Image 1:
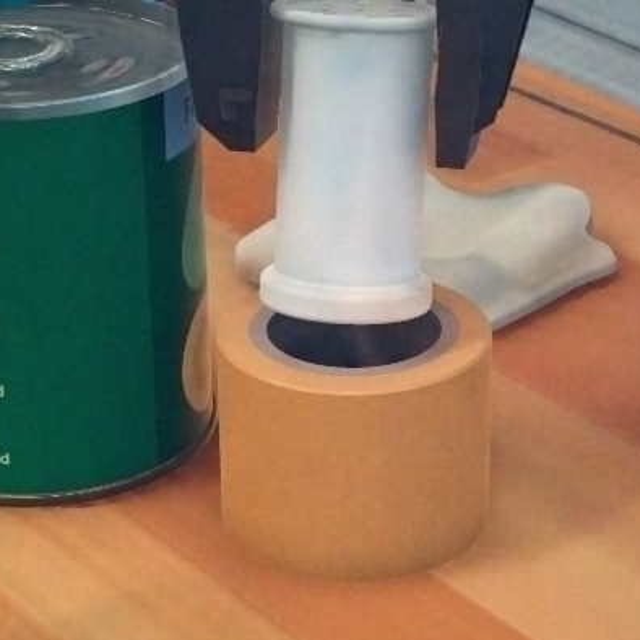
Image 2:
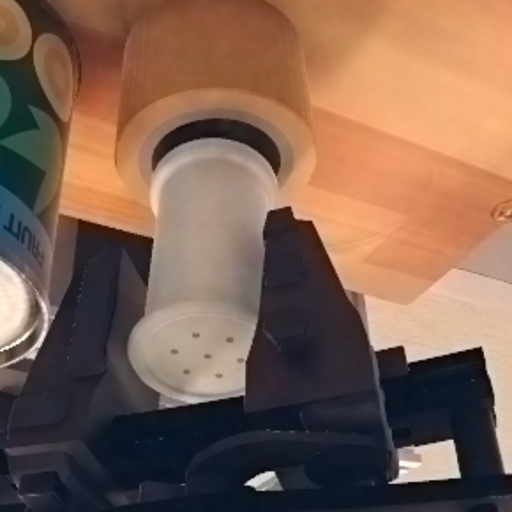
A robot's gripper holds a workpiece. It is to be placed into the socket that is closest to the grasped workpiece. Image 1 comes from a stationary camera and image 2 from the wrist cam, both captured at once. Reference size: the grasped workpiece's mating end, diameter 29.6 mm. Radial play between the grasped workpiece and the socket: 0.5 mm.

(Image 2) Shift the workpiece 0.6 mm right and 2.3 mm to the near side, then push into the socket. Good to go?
No. Tilt the workpiece's tail end 2 deg right and 12 deg to the far side, pivoting on its leading end. Then make that move, and push it straight in.
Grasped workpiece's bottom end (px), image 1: [345, 304]
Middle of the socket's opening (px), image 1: [354, 328]
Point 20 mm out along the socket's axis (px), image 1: [353, 222]
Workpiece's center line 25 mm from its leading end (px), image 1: [352, 160]
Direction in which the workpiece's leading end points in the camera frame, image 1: [-0.06, 0.97, 0.25]
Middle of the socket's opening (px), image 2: [216, 163]
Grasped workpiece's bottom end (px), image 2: [214, 188]
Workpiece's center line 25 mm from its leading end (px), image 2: [211, 262]
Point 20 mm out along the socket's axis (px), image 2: [217, 232]
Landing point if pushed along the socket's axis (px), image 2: [213, 170]
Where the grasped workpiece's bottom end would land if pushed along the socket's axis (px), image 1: [345, 332]
